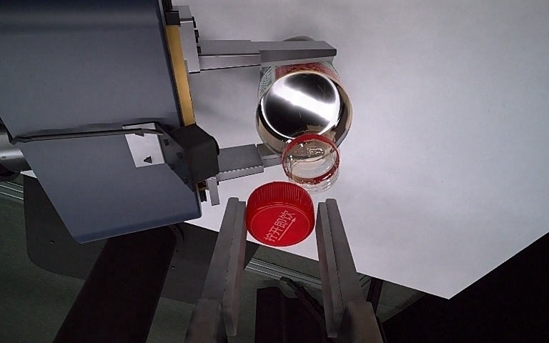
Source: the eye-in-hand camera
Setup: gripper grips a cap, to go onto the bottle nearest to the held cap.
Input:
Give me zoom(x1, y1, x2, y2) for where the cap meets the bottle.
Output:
zoom(170, 50, 400, 280)
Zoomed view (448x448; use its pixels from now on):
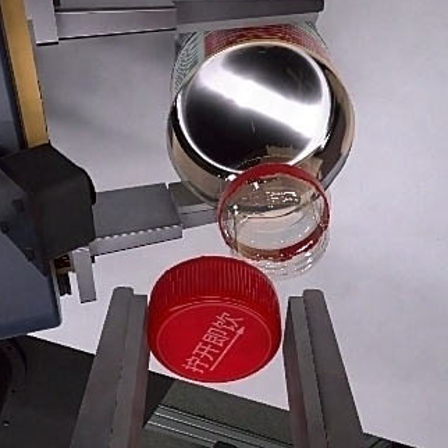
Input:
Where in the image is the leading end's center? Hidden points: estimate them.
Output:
(213, 303)
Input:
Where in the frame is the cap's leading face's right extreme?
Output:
(278, 298)
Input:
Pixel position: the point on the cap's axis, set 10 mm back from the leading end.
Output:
(214, 335)
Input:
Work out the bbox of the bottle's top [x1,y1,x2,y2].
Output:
[229, 205, 327, 282]
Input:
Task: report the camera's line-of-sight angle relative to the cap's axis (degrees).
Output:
44.5°
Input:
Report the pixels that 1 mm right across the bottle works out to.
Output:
3.9
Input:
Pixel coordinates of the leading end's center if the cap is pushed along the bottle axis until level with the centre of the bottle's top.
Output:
(212, 251)
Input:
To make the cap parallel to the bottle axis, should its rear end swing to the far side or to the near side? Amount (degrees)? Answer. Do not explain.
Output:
Near side, 0.5°
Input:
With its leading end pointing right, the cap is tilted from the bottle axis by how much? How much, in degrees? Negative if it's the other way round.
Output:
1.0
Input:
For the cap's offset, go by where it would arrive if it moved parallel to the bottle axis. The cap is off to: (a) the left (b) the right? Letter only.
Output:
a
